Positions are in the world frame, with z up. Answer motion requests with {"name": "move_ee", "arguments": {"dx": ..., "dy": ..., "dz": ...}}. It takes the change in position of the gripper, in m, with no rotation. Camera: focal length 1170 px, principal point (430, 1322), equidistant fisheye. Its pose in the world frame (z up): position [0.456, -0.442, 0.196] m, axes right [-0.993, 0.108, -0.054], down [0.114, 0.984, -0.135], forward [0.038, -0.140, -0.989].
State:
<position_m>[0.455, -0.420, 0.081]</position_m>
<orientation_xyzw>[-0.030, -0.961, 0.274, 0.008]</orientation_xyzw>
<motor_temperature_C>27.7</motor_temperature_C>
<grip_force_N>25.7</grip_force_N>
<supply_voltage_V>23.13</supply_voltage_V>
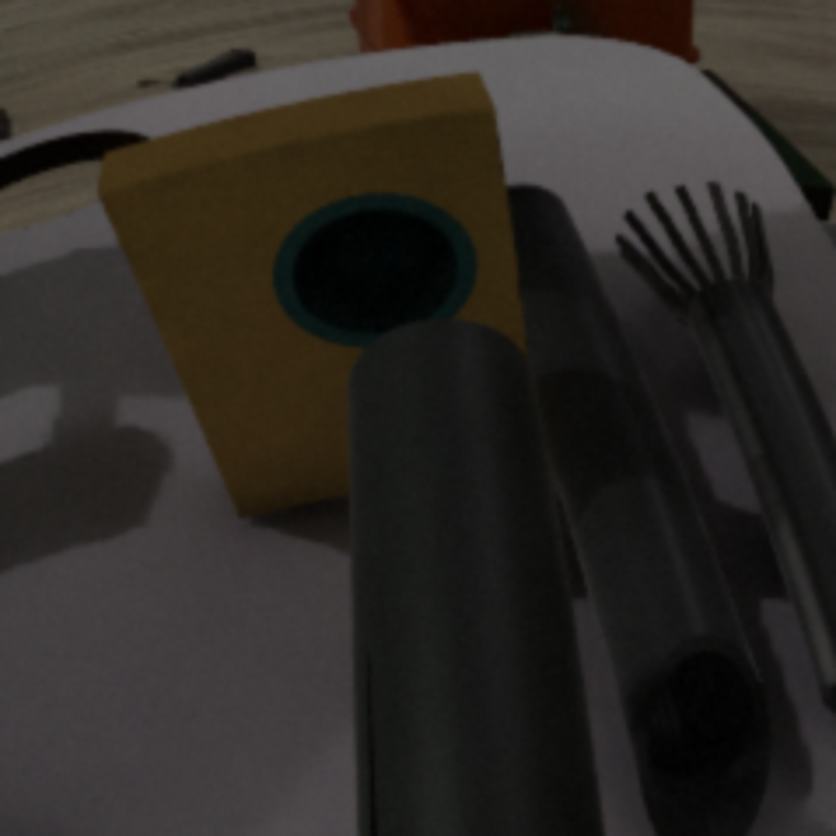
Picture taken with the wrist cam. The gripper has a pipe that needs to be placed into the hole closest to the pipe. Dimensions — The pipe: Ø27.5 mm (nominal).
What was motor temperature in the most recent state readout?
27.7 C
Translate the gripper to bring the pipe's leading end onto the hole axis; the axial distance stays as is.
{"name": "move_ee", "arguments": {"dx": 0.006, "dy": 0.000, "dz": -0.016}}
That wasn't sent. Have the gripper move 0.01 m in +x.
{"name": "move_ee", "arguments": {"dx": 0.010, "dy": 0.000, "dz": 0.000}}
